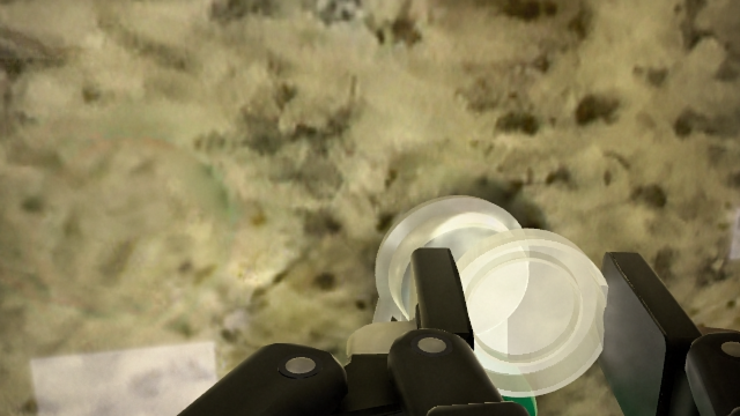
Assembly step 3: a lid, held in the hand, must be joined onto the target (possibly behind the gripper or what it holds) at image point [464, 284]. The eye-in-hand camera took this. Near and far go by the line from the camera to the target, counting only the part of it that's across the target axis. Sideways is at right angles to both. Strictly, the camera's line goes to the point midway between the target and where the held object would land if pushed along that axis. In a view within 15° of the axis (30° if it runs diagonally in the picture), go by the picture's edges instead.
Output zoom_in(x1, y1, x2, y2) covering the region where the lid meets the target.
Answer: zoom_in(350, 56, 710, 416)
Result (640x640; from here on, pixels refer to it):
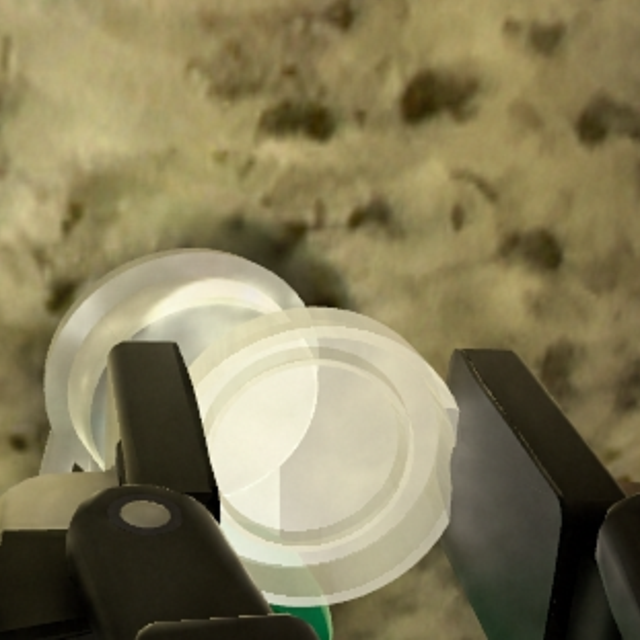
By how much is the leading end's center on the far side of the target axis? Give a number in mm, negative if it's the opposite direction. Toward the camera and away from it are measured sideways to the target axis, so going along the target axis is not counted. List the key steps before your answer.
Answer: Leading end at (302, 441), target at (203, 406)
Gap along the axis ≈ 6.1 mm
Pushed straight on, it lands at (282, 416)
Its miss has a component of 54.6 px to the far side
Scale that way ≈ 7.67 px/mm
Offset = 54.6 / 7.67 = 7.1 mm
So: 7.1
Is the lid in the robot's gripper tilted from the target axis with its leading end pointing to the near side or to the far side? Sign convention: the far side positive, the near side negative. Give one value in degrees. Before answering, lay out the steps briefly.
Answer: Leading end at (302, 441)
10 mm back along its center line: (320, 483)
If it were straight, that would be at (337, 485)
The difference has a component of 10.8 px to the near side
At about 8.03 px/mm, that's 10.8 / 8.03 = 1.3 mm
Its rear end leans asin(1.3 / 10) = 7° that way, so its leading end points to the far side
So: 7
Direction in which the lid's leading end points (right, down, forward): [-0.03, -0.33, 0.94]
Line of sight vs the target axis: 32°
